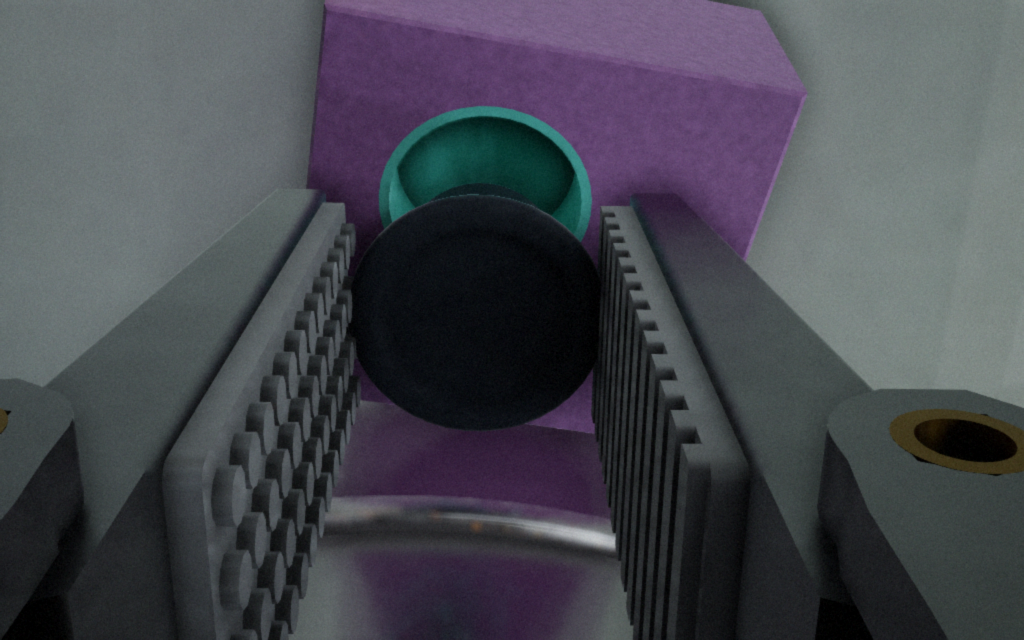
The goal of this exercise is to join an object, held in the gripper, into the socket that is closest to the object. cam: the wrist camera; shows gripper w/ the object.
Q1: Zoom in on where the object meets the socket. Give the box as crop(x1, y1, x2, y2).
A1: crop(290, 70, 710, 490)
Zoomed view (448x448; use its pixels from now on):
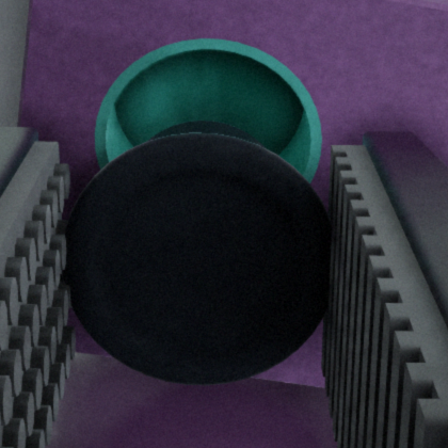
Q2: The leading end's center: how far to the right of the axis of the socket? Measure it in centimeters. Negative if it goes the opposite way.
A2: -0.03
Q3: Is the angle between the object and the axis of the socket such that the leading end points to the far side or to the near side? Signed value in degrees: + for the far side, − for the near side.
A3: 8
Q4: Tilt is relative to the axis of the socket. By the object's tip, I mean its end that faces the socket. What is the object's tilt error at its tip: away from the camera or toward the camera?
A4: The tip is off by 8° away from the camera.
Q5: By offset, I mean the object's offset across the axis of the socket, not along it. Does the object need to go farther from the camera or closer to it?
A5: Closer to the camera, by 4.7 mm.
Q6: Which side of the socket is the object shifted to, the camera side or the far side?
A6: The far side, 4.7 mm.
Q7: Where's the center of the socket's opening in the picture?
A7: [208, 144]
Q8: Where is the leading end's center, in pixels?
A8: [203, 194]
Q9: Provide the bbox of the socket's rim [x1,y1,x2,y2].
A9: [105, 49, 310, 230]
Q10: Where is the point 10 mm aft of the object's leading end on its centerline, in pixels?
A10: [201, 236]
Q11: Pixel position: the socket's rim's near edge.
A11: [210, 49]
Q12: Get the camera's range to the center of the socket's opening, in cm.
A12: 11.9 cm
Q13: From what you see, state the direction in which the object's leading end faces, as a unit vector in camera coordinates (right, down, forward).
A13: [0.00, -0.45, 0.89]
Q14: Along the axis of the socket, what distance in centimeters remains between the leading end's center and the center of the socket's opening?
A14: 0.20 cm
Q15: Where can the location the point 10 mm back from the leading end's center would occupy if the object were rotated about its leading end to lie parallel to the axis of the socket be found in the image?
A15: [202, 249]
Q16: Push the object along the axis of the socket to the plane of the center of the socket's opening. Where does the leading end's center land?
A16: [204, 184]
